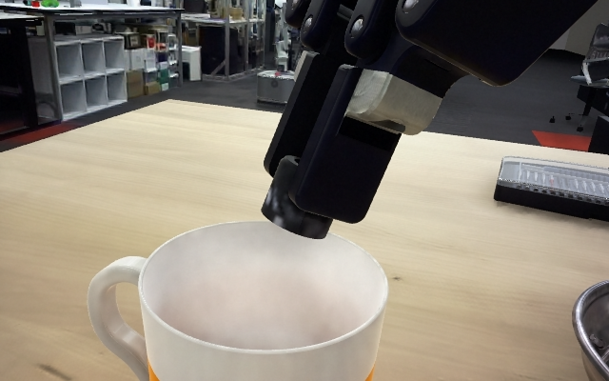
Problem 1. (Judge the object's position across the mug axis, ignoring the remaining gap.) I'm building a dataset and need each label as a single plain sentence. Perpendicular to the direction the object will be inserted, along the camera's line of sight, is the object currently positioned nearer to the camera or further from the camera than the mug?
It is positioned further from the camera.

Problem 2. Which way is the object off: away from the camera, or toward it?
away

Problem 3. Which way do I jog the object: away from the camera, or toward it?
toward

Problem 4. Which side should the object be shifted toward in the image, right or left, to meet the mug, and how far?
Left, 7.1 mm

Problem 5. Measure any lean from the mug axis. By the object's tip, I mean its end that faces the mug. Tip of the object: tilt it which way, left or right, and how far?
19° to the right

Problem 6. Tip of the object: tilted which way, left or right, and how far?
19° to the left

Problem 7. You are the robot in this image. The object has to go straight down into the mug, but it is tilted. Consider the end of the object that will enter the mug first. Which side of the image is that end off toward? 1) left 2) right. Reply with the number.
1

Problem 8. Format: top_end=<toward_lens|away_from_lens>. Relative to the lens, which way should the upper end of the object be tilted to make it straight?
top_end=toward_lens

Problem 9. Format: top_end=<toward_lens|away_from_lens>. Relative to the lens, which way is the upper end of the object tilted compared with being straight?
top_end=away_from_lens
